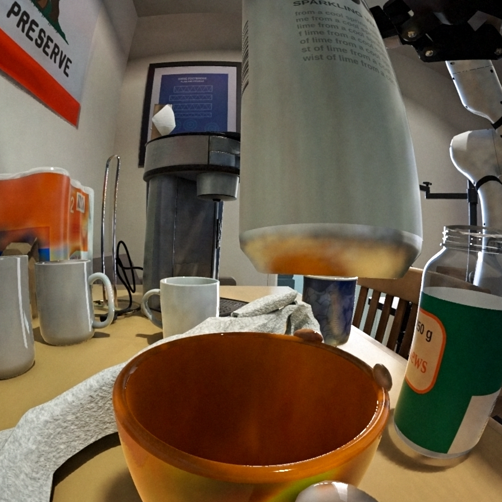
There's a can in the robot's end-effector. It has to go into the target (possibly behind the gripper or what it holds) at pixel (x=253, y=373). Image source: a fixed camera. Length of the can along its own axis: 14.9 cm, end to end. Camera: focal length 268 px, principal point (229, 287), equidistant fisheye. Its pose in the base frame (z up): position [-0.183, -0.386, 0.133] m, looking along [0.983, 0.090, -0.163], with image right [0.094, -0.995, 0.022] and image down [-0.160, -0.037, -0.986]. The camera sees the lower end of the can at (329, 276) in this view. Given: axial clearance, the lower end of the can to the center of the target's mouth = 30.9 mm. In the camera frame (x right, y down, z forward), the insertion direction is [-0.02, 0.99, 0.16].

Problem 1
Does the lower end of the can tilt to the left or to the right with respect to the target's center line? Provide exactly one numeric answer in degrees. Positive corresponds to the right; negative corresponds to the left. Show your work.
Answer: Lower end at (329, 276)
50 mm back along its center line: (325, 131)
If it were straight, that would be at (329, 124)
The difference has a component of 2.9 px to the left
At about 2.92 px/mm, that's 2.9 / 2.92 = 1.0 mm
Its top leans asin(1.0 / 50) = 1° that way, so its lower end points to the right
Answer: 1

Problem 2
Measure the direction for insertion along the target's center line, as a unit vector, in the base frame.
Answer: [0.00, 0.00, -1.00]

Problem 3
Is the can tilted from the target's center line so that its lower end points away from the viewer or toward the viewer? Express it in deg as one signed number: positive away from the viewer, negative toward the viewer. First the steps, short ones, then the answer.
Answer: If it were straight, the can would be seen about 84° from end-on
It's seen about 90° from end-on
Its top leans 90 - 84 = 6° away from the viewer, so its lower end points toward the viewer
Answer: -6

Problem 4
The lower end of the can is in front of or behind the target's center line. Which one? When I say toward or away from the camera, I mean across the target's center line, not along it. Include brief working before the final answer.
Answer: Lower end at (329, 276), target at (253, 373)
Gap along the axis ≈ 30.9 mm
Pushed straight in, it lands at (319, 366)
Its miss has a component of 12.4 px away from the viewer
Scale that way ≈ 1.34 px/mm
Offset = 12.4 / 1.34 = 9.3 mm
Answer: Behind

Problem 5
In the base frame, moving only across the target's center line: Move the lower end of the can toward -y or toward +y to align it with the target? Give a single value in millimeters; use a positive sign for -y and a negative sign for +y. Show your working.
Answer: Move to the right ≈ -21.5 mm, along [-0.16, -0.99, 0.00]
Move away from the viewer ≈ -9.2 mm, along [0.99, -0.16, 0.00]
y: -21.5 × -0.99 + -9.2 × -0.16 = 22.8 mm
Answer: -22.8

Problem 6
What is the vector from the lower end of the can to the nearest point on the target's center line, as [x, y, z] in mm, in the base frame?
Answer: [-5.7, 22.7, 0.0]

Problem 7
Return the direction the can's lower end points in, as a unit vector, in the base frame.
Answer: [-0.10, 0.00, -0.99]

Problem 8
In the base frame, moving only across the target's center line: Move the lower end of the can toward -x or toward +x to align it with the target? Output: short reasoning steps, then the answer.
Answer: Move to the right ≈ -21.5 mm, along [-0.16, -0.99, 0.00]
Move away from the viewer ≈ -9.2 mm, along [0.99, -0.16, 0.00]
x: -21.5 × -0.16 + -9.2 × 0.99 = -5.7 mm
Answer: -x
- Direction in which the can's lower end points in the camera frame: [-0.03, 1.00, 0.06]
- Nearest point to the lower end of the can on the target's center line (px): (258, 275)
